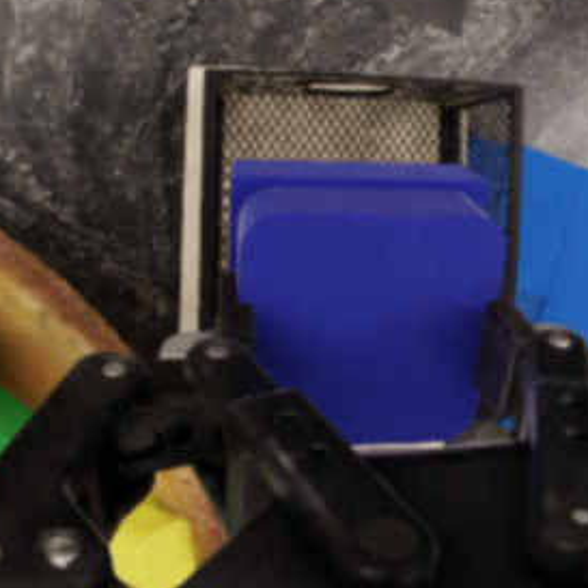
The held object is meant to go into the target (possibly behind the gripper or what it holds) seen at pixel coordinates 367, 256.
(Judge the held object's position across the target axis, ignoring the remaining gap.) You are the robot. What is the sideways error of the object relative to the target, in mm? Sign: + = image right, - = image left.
-10 mm
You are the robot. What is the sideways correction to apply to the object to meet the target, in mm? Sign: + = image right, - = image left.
+10 mm
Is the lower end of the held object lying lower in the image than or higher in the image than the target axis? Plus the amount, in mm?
Lower, 3 mm
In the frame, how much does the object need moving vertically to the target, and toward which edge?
3 mm, toward the top edge
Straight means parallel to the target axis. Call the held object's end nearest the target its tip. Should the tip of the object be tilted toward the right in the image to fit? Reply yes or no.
no
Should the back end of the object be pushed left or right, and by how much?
Right, 2°
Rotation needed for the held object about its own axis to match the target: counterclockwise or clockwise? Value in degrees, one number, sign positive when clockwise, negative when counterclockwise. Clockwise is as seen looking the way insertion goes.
1
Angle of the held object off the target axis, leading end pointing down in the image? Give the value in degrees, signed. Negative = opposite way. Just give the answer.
-15
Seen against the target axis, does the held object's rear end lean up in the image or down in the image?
Down
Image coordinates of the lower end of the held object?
[343, 273]
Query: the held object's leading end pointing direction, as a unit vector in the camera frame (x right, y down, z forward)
[0.01, -0.31, 0.95]
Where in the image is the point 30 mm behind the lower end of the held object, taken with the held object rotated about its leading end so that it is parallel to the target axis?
[369, 291]
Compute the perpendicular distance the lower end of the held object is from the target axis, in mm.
11 mm
